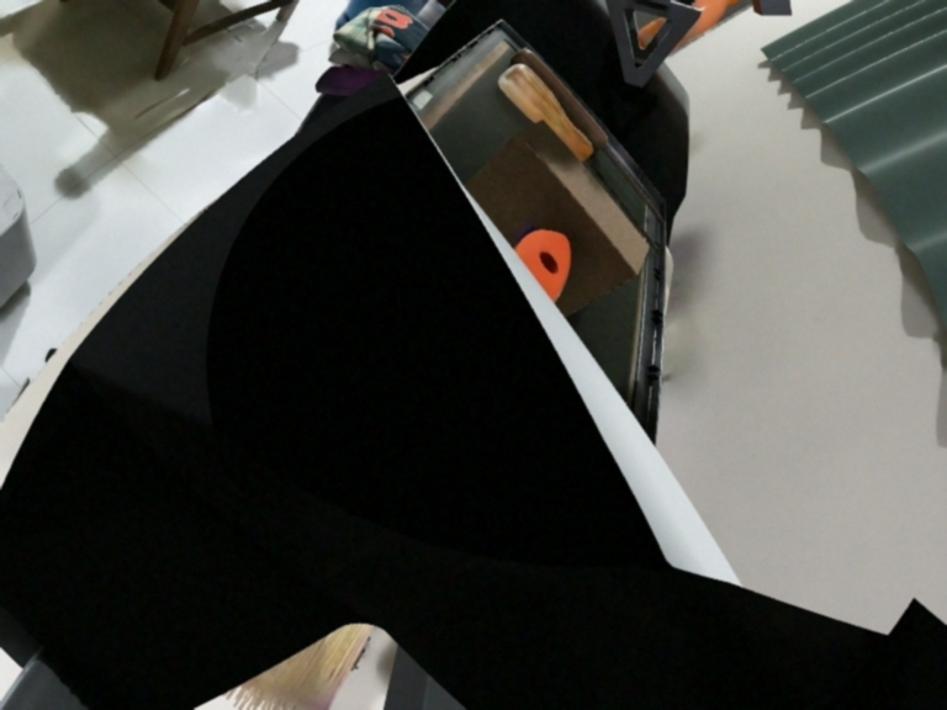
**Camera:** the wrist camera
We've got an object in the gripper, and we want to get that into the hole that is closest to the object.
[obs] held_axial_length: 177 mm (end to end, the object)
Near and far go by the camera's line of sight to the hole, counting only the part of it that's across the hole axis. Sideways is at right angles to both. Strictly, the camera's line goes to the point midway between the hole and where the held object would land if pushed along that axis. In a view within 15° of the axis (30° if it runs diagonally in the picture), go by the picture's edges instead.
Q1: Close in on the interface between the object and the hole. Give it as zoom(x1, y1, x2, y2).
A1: zoom(500, 170, 650, 320)
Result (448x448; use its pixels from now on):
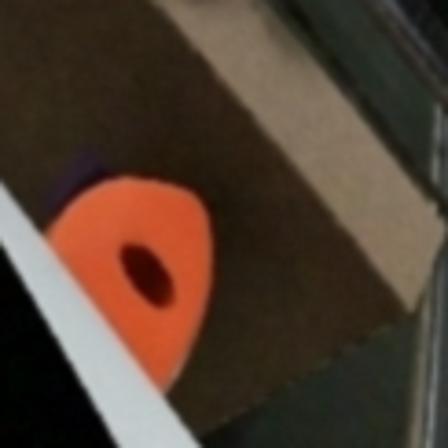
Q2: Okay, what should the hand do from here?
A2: Move the object 3.1 mm to the left and 15.3 mm away from the viewer. Then slide it straight in.
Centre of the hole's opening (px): (125, 249)
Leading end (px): (183, 215)
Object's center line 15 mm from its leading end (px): (141, 264)
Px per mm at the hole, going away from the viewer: 5.8
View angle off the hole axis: 34°
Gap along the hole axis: 7.7 mm
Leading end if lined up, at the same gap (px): (105, 273)
